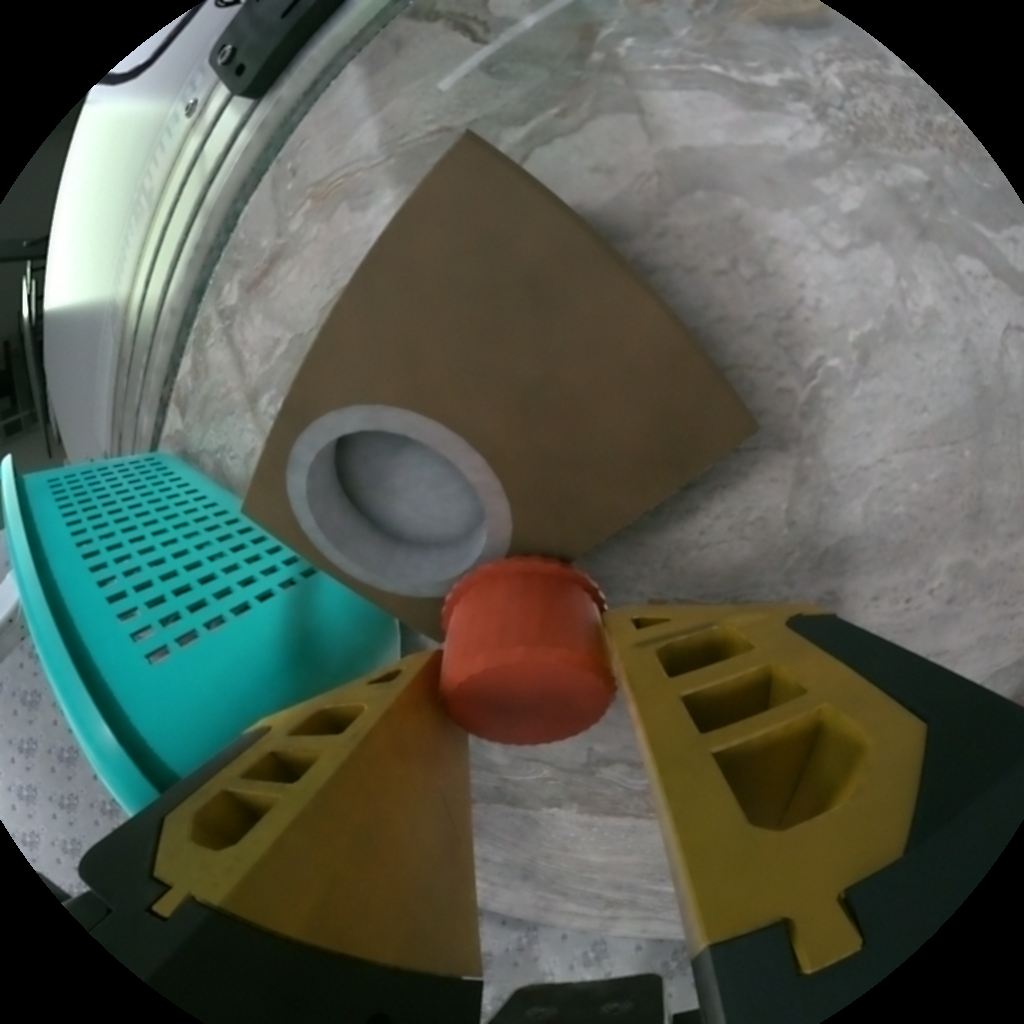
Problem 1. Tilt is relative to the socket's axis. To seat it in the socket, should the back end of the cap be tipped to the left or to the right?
left
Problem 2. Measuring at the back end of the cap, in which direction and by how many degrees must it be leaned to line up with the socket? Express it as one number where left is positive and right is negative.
+5°
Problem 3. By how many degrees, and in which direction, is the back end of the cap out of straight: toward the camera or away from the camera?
10°, toward the camera
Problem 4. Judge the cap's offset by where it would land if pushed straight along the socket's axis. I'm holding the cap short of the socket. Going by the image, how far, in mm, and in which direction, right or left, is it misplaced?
30 mm, right
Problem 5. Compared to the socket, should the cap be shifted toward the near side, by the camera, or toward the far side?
Toward the near side, 13 mm.
